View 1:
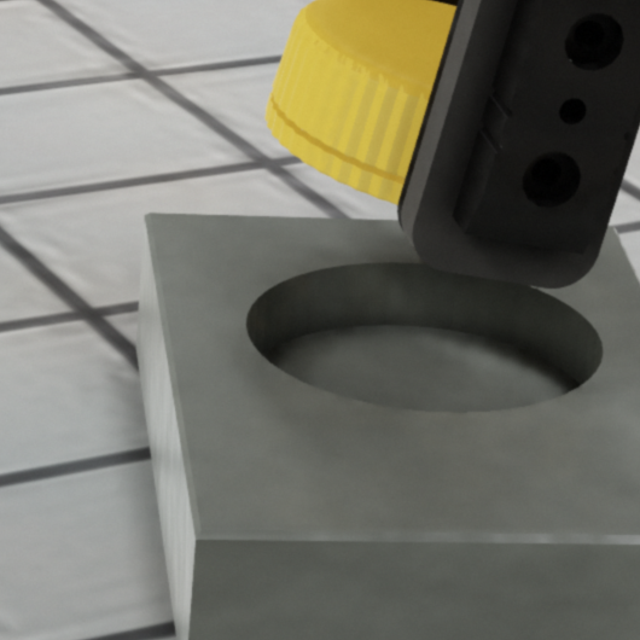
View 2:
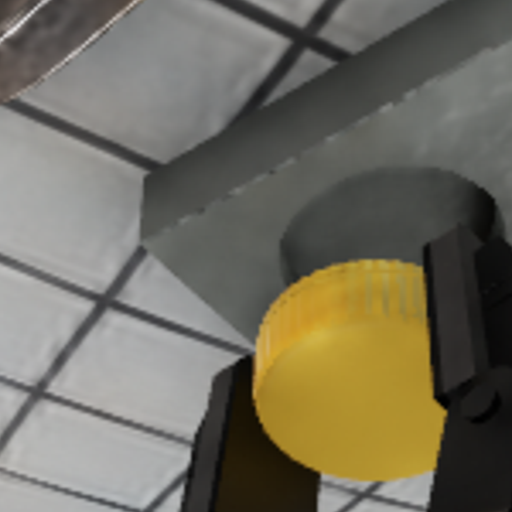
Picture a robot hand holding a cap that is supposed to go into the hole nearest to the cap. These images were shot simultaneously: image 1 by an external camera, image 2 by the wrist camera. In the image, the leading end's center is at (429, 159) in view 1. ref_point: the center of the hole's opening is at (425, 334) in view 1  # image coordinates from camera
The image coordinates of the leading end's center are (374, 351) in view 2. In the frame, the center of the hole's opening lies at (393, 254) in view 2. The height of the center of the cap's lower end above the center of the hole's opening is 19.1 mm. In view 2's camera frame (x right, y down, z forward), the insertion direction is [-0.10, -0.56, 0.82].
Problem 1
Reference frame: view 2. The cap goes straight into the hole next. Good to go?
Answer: Not yet. Tilt the cap's back end 6 degrees right and 9 degrees farther from the camera, pivoting on its leading end. Shift the cap 6.3 mm right and 3.0 mm closer to the camera. Then slide it straight in.
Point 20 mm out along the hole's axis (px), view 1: (440, 174)
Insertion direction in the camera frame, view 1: [-0.10, 0.92, 0.37]
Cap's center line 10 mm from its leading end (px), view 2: (375, 392)
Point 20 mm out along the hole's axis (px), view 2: (410, 338)
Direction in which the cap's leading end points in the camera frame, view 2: [0.02, -0.44, 0.90]
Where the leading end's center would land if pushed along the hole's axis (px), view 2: (361, 271)
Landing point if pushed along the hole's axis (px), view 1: (415, 309)

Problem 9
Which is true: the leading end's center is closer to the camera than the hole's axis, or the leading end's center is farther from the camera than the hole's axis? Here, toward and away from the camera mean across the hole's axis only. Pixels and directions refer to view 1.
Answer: Farther

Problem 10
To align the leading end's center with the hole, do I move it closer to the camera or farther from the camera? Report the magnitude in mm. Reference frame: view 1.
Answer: Closer, 6.8 mm
